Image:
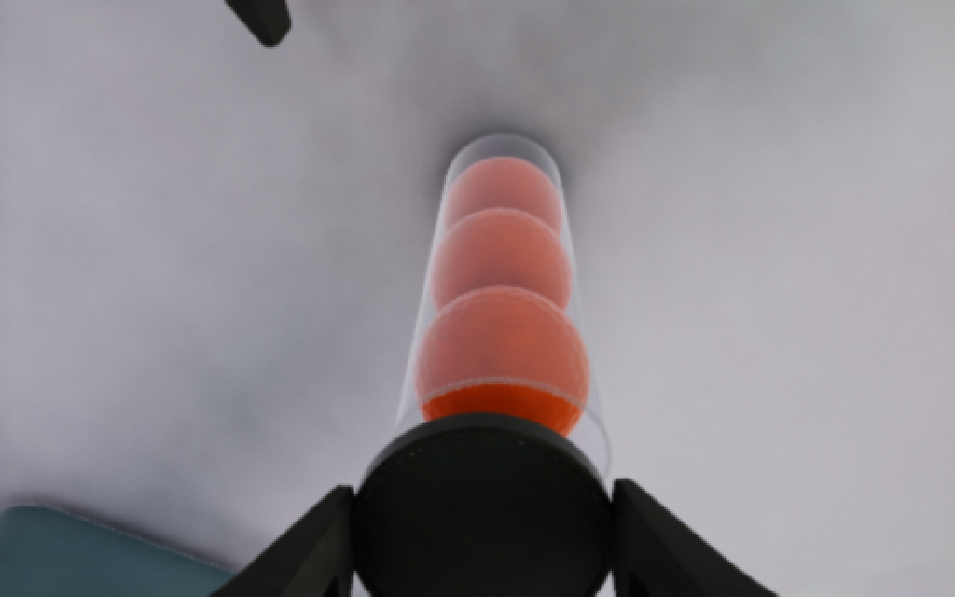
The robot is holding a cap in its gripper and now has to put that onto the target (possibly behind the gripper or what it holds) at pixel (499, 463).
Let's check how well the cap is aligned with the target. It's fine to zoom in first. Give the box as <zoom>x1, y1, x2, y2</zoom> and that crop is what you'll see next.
<zoom>250, 197, 650, 597</zoom>
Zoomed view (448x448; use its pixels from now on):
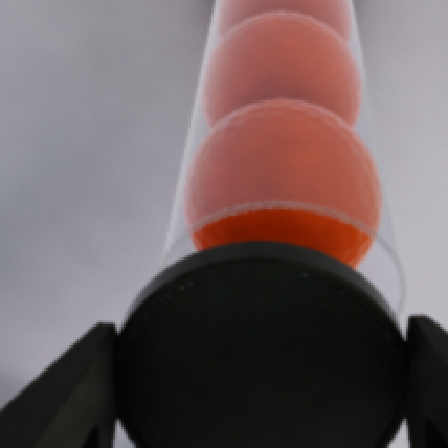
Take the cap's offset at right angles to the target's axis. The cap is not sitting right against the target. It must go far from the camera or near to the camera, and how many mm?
Far from the camera, by 2.9 mm.
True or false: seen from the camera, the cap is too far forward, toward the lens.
True
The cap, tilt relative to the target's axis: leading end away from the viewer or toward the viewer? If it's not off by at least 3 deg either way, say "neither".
Away
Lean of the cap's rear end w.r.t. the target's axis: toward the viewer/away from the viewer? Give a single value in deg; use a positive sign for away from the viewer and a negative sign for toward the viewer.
-15
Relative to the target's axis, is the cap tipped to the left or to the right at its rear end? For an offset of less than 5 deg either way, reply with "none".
none
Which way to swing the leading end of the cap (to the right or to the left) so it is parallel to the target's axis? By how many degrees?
1 deg right
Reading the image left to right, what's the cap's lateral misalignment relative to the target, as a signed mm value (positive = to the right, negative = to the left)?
-3.1 mm
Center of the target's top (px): [279, 298]
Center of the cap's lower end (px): [260, 367]
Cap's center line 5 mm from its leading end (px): [260, 390]
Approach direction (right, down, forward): [0.04, -0.57, 0.82]
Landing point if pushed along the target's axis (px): [263, 287]
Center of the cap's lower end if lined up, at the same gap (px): [279, 379]
